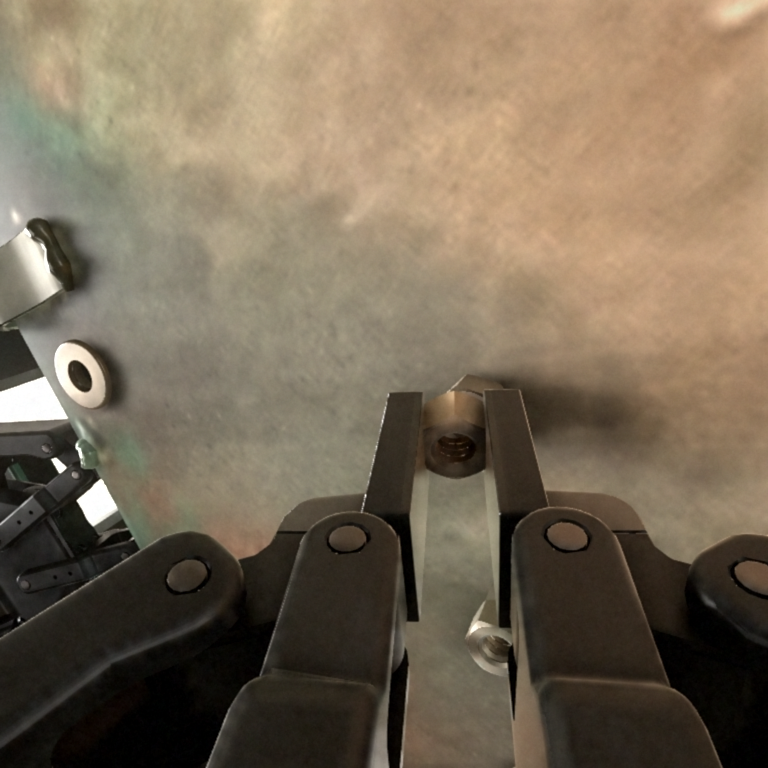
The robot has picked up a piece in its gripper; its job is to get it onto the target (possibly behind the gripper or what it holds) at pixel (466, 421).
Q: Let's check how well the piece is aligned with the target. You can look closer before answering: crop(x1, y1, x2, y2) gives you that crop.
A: crop(400, 350, 560, 510)
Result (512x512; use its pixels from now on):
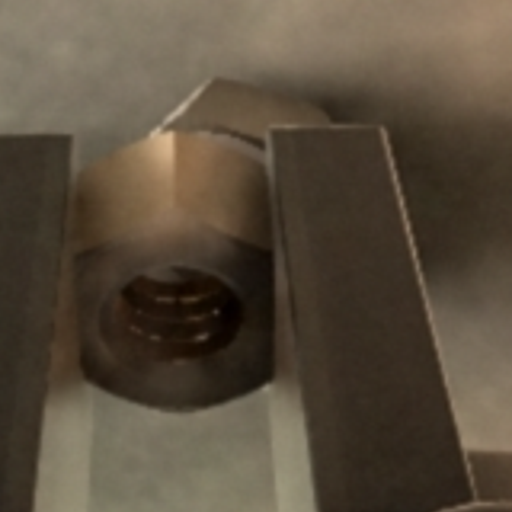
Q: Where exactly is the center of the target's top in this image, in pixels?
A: [214, 227]
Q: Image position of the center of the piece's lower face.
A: [176, 228]
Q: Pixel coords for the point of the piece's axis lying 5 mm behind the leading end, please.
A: [176, 281]
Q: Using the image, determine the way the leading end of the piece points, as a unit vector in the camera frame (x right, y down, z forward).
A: [0.10, -0.58, 0.81]
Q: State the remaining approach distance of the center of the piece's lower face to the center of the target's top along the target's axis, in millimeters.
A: 8.2 mm
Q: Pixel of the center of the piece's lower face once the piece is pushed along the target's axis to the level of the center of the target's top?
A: [215, 180]
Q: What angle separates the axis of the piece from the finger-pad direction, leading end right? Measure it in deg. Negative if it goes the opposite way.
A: 0
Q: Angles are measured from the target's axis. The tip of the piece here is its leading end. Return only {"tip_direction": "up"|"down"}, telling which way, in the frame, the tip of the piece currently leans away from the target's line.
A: {"tip_direction": "up"}
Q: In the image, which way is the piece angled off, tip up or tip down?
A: Tip up
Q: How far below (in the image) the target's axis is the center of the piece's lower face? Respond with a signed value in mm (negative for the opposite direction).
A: -3.4
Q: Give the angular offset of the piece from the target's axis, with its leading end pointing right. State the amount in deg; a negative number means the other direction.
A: -18
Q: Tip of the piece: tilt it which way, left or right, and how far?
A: 18° to the right
